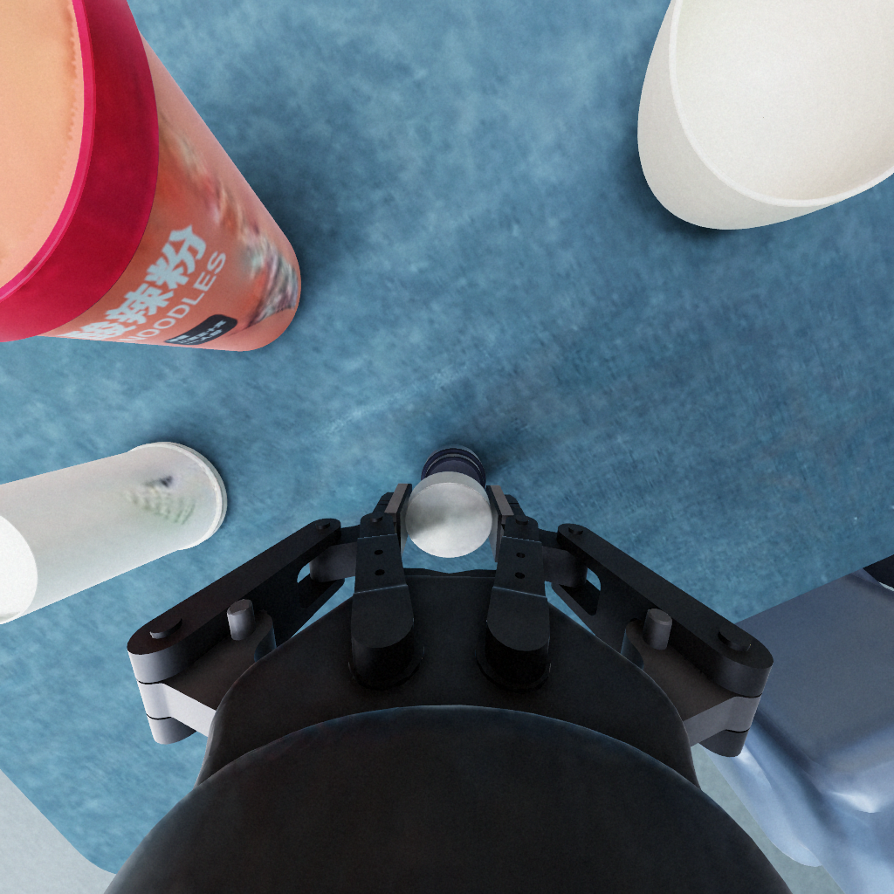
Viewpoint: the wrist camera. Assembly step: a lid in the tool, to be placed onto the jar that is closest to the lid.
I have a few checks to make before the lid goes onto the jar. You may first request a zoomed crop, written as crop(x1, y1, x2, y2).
crop(390, 420, 560, 590)
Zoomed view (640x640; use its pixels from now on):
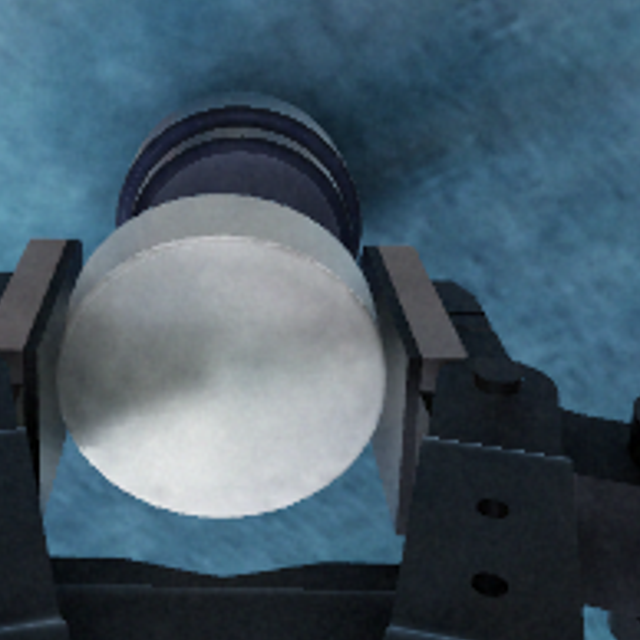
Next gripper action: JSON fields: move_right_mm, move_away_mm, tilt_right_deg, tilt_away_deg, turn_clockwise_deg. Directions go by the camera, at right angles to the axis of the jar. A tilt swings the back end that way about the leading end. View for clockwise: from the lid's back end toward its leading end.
{"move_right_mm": 2.8, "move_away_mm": -3.8, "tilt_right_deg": 0, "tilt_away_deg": -11, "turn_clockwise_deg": 0}
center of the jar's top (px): [239, 250]
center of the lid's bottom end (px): [221, 330]
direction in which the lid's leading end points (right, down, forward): [0.01, -0.35, 0.94]
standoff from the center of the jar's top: 23 mm
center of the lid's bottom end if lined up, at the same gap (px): [242, 302]
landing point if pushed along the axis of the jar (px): [221, 275]
